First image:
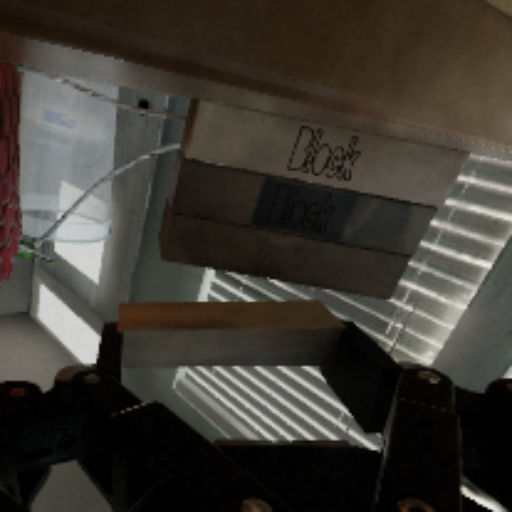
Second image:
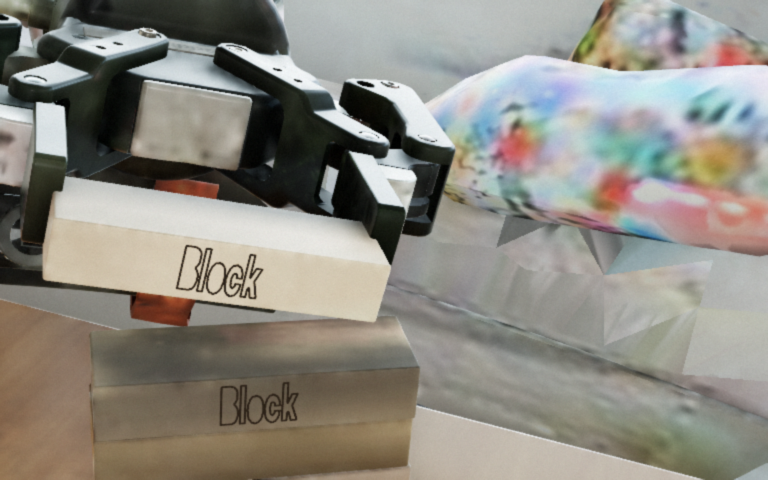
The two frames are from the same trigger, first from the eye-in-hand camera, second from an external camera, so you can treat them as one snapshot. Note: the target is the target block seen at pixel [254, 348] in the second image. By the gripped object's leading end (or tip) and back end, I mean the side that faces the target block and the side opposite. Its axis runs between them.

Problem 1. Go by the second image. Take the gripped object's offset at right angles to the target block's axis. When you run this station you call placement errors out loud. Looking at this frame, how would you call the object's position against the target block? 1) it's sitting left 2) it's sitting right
1

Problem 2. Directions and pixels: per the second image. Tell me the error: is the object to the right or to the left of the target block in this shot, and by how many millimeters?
To the left, 11 millimeters

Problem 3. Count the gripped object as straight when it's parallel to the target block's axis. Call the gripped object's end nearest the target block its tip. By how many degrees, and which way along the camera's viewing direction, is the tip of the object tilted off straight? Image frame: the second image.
4° toward the camera

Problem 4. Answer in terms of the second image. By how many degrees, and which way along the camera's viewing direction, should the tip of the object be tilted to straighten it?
4° away from the camera

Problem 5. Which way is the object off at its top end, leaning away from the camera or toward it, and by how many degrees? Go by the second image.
Away from the camera, 4°

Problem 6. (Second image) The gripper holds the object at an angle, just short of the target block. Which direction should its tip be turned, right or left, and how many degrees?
Right, 11 degrees

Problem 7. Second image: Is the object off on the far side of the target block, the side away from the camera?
Yes
